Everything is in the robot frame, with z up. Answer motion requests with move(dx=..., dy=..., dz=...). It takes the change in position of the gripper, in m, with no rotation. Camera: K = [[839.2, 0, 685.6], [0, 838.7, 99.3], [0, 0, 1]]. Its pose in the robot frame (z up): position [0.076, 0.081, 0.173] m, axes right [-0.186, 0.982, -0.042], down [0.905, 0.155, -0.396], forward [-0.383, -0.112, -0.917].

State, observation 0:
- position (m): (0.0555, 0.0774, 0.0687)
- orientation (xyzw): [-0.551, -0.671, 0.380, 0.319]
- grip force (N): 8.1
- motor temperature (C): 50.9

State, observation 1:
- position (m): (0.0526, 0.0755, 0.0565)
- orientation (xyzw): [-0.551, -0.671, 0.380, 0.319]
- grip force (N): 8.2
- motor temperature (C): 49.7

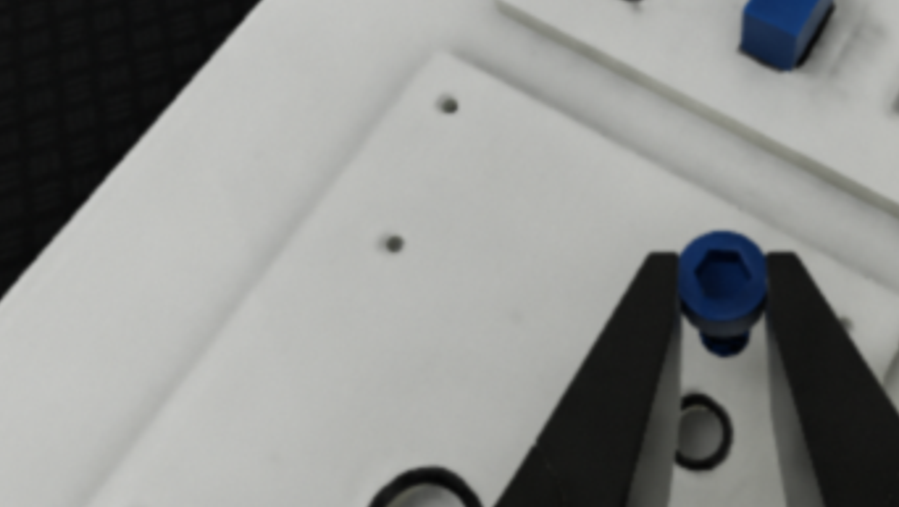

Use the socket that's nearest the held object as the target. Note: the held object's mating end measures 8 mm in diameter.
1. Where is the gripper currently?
(0.0526, 0.0755, 0.0565)

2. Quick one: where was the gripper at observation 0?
(0.0555, 0.0774, 0.0687)

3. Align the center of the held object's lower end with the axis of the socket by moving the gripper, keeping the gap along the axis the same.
move(dx=0.0149, dy=-0.0023, dz=0.0000)
